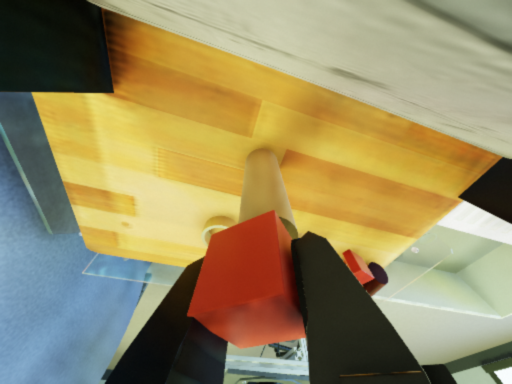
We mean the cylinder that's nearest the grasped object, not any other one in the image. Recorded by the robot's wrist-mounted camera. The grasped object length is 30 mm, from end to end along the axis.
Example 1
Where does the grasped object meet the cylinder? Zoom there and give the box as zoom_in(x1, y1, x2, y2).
zoom_in(150, 150, 350, 350)
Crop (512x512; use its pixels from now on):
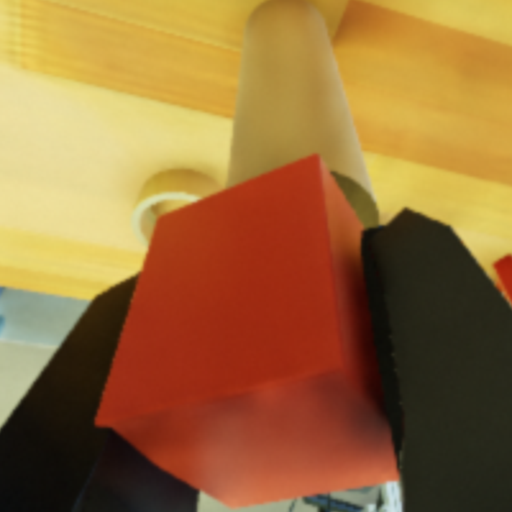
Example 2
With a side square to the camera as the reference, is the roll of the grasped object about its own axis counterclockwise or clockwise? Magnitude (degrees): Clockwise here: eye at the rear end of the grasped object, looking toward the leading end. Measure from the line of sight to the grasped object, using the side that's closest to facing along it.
Counterclockwise, 28 deg
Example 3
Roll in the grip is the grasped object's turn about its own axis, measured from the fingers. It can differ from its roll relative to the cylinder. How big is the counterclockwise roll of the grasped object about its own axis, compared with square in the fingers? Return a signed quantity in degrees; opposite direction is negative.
10
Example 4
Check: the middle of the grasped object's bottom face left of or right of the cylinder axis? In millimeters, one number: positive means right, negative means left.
-4
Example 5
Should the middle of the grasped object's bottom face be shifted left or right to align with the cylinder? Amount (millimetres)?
Right, 4 mm
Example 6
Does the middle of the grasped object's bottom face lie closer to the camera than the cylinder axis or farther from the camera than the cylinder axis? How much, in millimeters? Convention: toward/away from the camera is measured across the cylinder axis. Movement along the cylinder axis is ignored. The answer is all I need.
Closer, 3 mm
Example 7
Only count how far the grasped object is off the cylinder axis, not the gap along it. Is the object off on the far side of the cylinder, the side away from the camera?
No
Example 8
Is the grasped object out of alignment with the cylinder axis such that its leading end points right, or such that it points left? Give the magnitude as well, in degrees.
Right, 1 deg
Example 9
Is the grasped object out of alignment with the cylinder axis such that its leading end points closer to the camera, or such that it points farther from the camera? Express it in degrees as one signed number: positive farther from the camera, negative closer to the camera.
0
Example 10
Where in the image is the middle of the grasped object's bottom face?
[276, 240]
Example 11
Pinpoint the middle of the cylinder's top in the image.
[300, 227]
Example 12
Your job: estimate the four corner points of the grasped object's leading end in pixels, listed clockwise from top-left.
[156, 214], [317, 149], [387, 264], [246, 307]
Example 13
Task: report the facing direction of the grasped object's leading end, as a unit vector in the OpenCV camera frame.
[0.01, -0.55, 0.84]
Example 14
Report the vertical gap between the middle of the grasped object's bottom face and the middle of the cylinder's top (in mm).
5 mm
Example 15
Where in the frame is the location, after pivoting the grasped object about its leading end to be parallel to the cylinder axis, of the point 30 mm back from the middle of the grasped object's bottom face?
[281, 450]
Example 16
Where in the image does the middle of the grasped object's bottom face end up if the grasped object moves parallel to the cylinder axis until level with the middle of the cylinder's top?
[276, 218]
